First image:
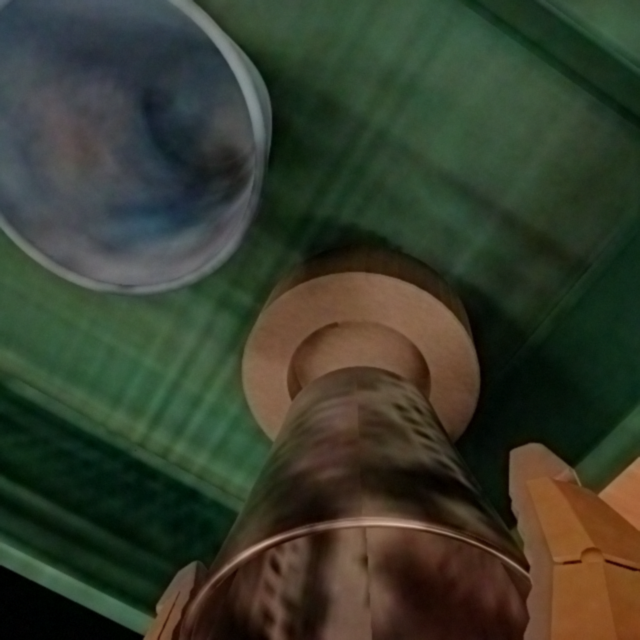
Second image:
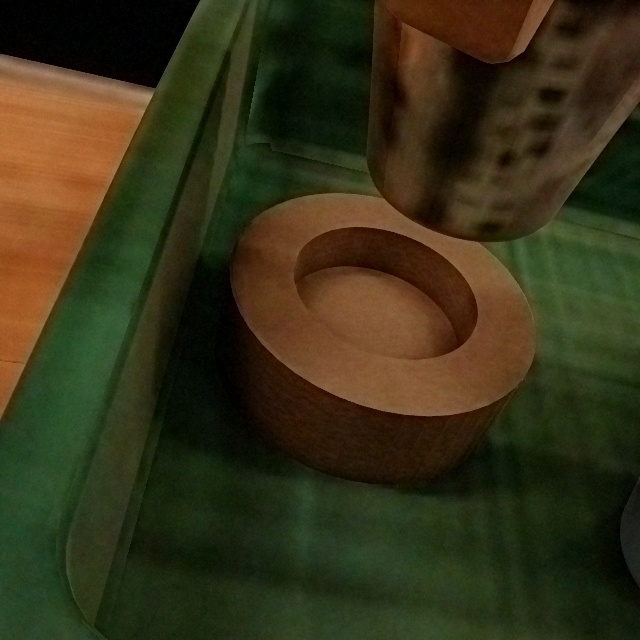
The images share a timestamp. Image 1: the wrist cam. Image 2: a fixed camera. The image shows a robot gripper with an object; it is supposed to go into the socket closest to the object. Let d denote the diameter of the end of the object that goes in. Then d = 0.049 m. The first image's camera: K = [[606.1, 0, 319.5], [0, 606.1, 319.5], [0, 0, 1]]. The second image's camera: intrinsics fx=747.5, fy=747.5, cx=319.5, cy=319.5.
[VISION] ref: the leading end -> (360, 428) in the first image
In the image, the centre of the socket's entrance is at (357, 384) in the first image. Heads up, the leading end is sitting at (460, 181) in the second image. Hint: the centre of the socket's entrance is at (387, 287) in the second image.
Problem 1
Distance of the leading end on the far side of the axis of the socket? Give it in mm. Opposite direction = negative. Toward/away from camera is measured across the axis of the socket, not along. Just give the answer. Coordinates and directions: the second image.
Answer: -12
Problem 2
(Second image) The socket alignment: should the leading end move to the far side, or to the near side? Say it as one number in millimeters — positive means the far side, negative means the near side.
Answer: 12
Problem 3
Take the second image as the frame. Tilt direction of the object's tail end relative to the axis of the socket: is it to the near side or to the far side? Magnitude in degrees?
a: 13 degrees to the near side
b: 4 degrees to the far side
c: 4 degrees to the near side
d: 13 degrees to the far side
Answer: c
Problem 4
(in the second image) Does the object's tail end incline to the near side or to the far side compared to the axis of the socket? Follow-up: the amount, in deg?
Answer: near side, 4 degrees
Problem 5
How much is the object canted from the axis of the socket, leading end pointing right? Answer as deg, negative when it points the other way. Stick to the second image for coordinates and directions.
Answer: 3
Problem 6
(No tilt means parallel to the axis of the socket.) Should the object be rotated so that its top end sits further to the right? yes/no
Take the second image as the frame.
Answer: yes
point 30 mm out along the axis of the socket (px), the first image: (351, 431)
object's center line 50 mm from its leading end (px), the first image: (366, 557)
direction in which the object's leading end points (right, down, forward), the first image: [0.03, -0.41, 0.91]
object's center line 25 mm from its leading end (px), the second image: (495, 84)
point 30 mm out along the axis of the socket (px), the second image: (420, 203)
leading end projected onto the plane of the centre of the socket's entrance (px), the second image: (399, 321)
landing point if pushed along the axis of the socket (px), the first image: (368, 355)
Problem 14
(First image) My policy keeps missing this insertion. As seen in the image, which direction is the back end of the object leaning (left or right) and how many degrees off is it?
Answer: Right, 5 degrees
